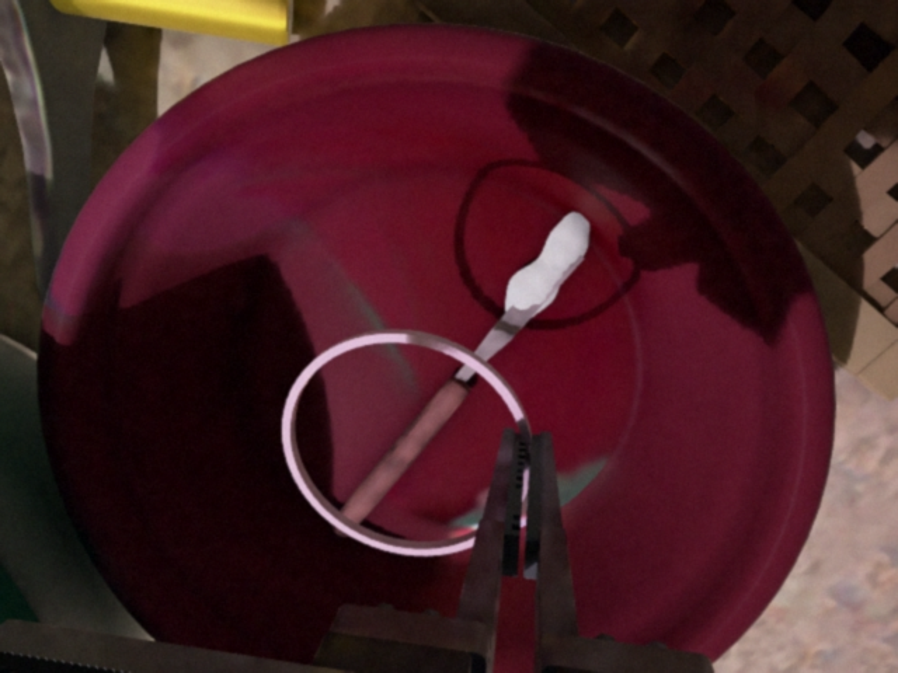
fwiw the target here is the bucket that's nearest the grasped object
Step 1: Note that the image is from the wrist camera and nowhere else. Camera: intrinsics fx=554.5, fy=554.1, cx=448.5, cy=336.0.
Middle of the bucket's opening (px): (407, 457)
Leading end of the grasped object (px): (406, 447)
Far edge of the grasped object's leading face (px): (375, 538)
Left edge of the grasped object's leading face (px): (289, 403)
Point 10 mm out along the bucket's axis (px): (402, 470)
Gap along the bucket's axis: 0.0287 m
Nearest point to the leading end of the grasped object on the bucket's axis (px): (393, 497)
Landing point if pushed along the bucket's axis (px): (418, 411)

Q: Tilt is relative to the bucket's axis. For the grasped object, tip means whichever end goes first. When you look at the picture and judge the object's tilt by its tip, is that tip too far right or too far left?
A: The tip is too far right.

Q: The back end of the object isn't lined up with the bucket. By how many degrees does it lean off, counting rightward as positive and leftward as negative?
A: -2°

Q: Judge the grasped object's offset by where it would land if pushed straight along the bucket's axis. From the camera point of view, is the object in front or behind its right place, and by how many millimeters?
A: In front, 20.9 mm

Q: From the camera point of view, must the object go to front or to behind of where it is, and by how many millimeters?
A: To behind, 20.9 mm

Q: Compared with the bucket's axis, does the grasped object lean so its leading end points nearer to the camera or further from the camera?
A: Nearer

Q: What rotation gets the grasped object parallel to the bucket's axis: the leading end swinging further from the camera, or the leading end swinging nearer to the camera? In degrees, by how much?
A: Further, 5°
